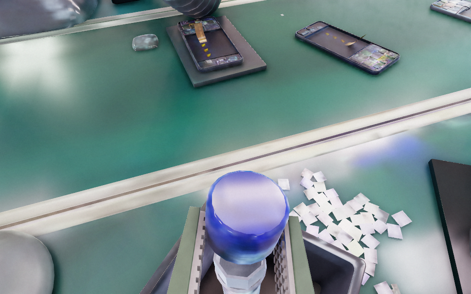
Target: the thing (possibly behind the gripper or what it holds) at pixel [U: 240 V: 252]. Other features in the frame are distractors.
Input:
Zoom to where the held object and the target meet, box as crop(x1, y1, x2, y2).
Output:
crop(190, 164, 320, 294)
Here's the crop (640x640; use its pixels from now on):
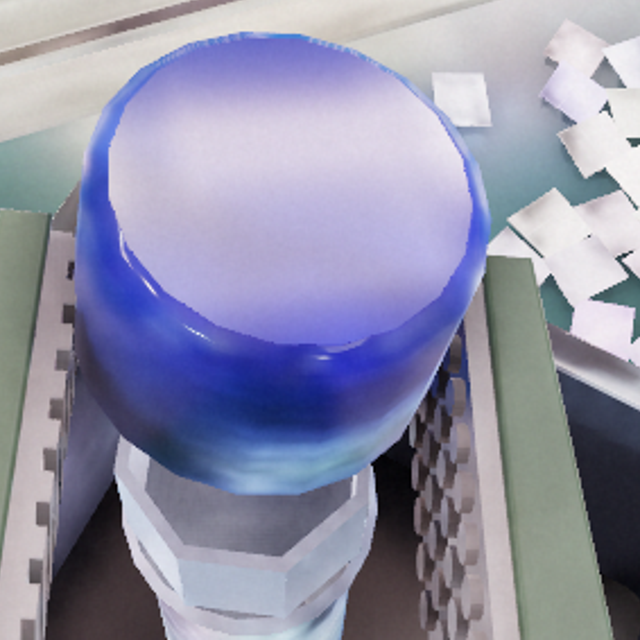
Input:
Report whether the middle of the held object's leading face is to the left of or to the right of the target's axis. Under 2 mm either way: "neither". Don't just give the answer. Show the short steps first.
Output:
Bottom at (253, 312), target at (246, 433)
Gap along the axis ≈ 26.8 mm
Pushed straight on, it lands at (255, 419)
Its miss has a component of 10.1 px to the right
Scale that way ≈ 9.28 px/mm
Offset = 10.1 / 9.28 = 1.1 mm
So: neither
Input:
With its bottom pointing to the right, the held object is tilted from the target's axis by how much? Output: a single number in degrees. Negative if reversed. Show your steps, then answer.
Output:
Bottom at (253, 312)
20 mm back along its center line: (287, 188)
If it were straight, that would be at (250, 207)
The difference has a component of 38.1 px to the right
At about 12.09 px/mm, that's 38.1 / 12.09 = 3.2 mm
Its top leans asin(3.2 / 20) = 9° that way, so its bottom points to the left
So: -9
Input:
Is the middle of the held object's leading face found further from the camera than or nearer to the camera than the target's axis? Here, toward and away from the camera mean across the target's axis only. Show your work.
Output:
Bottom at (253, 312), target at (246, 433)
Gap along the axis ≈ 26.8 mm
Pushed straight on, it lands at (255, 419)
Its miss has a component of 14.3 px further from the camera
Scale that way ≈ 9.3 px/mm
Offset = 14.3 / 9.3 = 1.5 mm
So: further
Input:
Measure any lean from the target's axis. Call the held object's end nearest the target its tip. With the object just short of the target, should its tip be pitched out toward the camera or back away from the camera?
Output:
Back away from the camera
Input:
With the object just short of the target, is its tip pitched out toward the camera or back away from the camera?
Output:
Out toward the camera
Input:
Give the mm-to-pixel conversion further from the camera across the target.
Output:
9.4
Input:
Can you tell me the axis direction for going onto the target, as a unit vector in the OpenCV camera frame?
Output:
[0.03, 0.65, 0.76]
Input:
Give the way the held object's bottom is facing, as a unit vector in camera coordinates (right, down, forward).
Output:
[-0.13, 0.71, 0.69]
